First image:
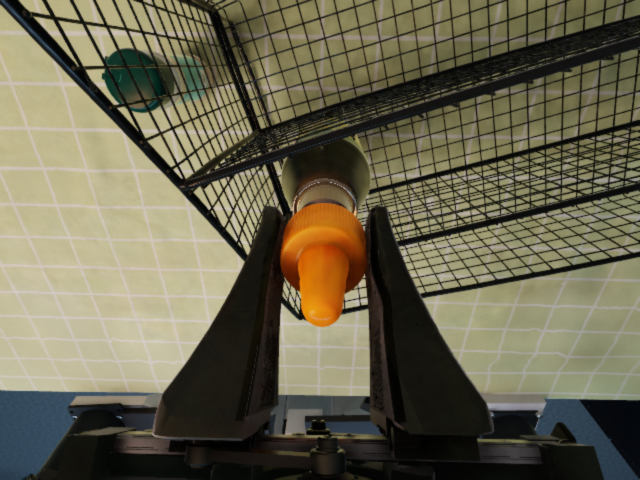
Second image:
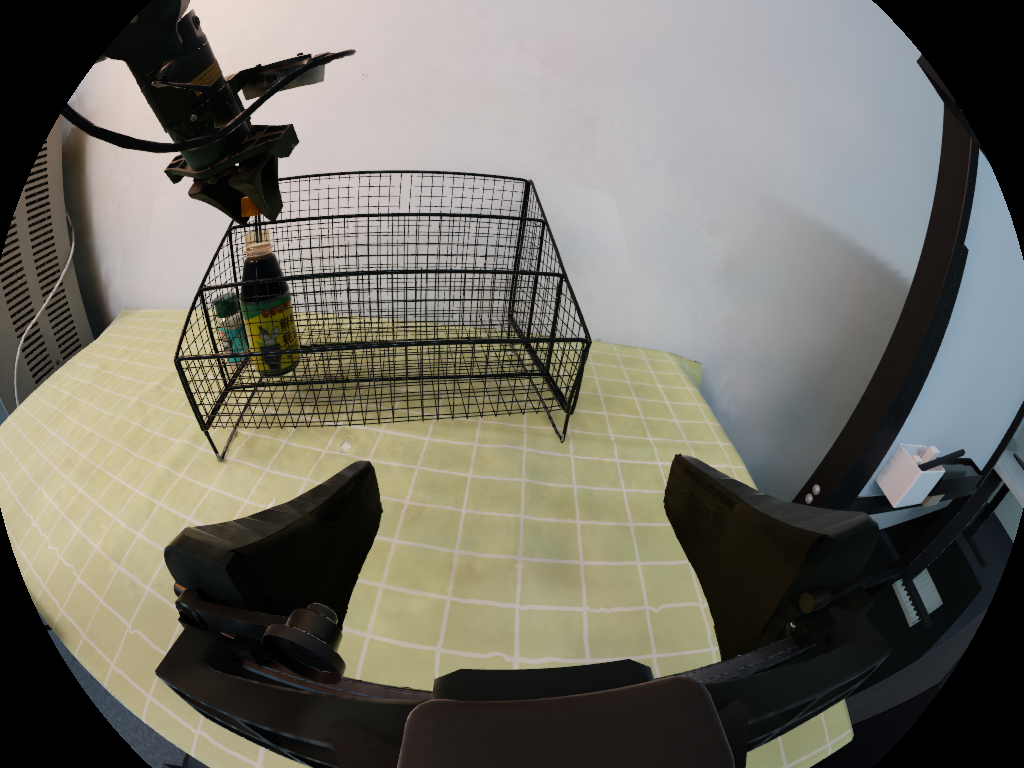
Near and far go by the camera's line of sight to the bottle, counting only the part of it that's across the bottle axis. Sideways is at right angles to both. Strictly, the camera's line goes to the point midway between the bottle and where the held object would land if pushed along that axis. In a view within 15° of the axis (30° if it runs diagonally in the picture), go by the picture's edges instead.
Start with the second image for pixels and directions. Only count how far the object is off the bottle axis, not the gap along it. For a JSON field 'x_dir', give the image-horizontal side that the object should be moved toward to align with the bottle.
left
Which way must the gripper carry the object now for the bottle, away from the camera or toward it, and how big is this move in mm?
Toward the camera, 1.3 mm.
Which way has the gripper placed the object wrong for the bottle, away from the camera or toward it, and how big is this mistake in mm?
Away from the camera, 1.3 mm.
